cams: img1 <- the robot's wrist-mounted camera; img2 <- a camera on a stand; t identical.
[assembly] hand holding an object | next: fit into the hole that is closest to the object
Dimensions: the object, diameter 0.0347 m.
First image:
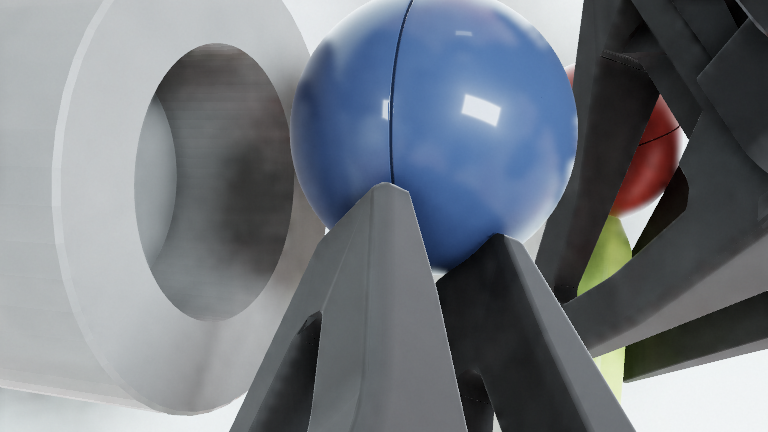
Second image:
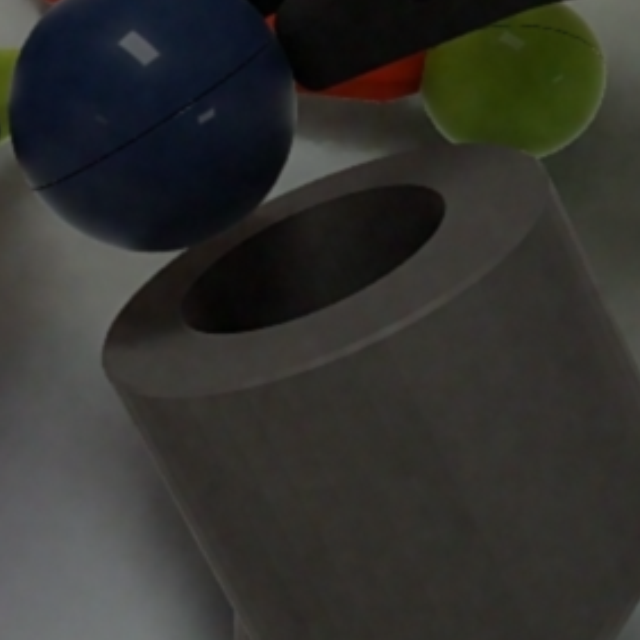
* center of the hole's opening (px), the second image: (307, 255)
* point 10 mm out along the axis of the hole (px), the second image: (272, 186)
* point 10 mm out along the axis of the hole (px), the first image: (292, 185)
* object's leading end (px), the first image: (301, 132)

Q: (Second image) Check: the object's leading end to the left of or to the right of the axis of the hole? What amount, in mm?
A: left, 7.3 mm
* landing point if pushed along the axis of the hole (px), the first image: (243, 132)
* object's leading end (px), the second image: (226, 227)
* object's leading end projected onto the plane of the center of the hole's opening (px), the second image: (257, 287)

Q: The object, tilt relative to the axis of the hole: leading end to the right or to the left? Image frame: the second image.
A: right
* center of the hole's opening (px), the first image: (224, 183)

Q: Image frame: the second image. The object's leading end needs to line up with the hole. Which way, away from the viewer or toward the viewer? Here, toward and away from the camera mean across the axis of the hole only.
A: away

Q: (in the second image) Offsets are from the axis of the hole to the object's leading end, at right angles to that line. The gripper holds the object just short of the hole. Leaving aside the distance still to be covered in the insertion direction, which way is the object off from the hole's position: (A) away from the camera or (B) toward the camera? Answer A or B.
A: B
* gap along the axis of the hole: 8.7 mm
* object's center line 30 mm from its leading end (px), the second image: (94, 22)

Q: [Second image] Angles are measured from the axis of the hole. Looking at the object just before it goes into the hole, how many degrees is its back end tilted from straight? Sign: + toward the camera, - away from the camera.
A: -3°

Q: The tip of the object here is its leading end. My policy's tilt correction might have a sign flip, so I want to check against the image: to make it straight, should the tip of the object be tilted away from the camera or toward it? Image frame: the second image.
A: The tip should be tilted away from the camera.

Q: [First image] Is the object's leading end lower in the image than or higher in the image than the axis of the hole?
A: higher
